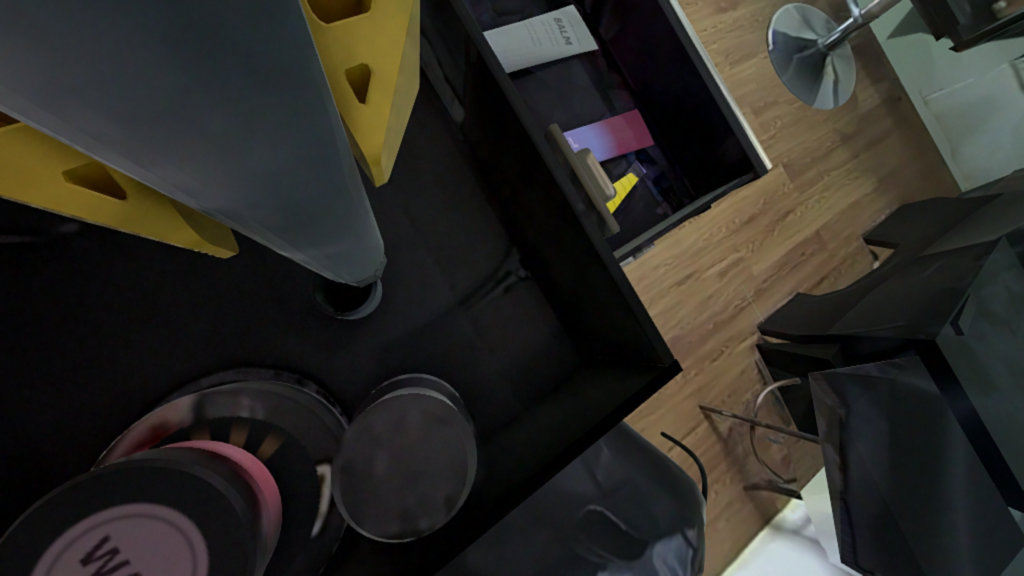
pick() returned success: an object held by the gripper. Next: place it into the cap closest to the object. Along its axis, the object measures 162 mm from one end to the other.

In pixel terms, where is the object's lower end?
[359, 261]
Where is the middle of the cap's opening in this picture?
[343, 285]
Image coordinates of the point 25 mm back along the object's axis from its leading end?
[343, 244]
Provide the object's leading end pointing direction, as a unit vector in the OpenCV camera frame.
[-0.23, 0.14, 0.96]
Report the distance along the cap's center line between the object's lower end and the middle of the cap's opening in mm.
Unclear when looking along the axis: roughly 1 to 17 mm. A look from the side would settle it.
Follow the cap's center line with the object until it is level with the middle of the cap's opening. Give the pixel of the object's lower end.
[362, 265]
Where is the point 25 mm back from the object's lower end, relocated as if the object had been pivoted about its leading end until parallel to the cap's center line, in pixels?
[344, 245]
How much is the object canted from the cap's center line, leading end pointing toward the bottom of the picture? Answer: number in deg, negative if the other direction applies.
1
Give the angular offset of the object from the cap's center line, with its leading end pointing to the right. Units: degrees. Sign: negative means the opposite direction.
1
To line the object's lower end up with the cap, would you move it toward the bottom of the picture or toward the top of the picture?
down
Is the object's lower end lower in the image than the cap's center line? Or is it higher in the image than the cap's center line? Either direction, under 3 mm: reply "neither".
higher
